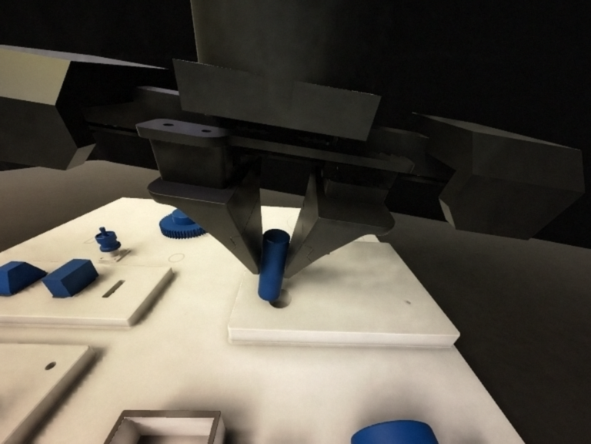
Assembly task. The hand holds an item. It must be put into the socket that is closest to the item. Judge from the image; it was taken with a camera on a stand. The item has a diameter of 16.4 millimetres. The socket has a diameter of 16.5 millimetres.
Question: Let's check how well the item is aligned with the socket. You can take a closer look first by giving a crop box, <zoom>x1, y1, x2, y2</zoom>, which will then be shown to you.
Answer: <zoom>190, 220, 330, 360</zoom>
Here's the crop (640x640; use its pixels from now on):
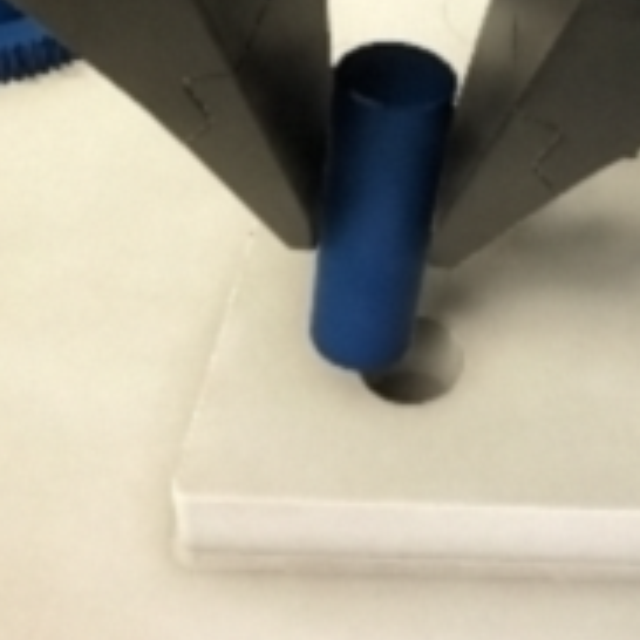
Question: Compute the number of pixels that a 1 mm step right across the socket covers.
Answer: 6.3
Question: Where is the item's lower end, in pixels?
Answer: (362, 329)
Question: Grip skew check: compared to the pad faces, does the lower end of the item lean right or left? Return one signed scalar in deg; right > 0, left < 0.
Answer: -1
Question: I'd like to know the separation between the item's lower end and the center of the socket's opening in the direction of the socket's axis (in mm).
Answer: 3.2 mm
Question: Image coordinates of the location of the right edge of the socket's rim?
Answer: (464, 356)
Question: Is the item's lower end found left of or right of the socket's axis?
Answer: Left
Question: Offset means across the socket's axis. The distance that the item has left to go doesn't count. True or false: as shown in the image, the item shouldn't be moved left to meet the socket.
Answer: True
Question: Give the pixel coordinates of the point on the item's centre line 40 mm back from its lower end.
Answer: (389, 127)
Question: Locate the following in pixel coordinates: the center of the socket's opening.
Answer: (411, 357)
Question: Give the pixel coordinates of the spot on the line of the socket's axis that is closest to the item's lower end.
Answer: (411, 343)
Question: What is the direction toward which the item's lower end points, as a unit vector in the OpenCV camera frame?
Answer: [-0.16, 0.87, 0.47]
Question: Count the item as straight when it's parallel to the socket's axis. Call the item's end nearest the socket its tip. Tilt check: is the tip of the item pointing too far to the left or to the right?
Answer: left
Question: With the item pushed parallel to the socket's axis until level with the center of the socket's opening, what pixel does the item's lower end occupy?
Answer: (361, 343)
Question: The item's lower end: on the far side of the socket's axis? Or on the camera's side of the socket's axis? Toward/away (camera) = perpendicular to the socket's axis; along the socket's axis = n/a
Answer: Far side
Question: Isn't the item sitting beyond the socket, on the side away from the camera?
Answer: Yes
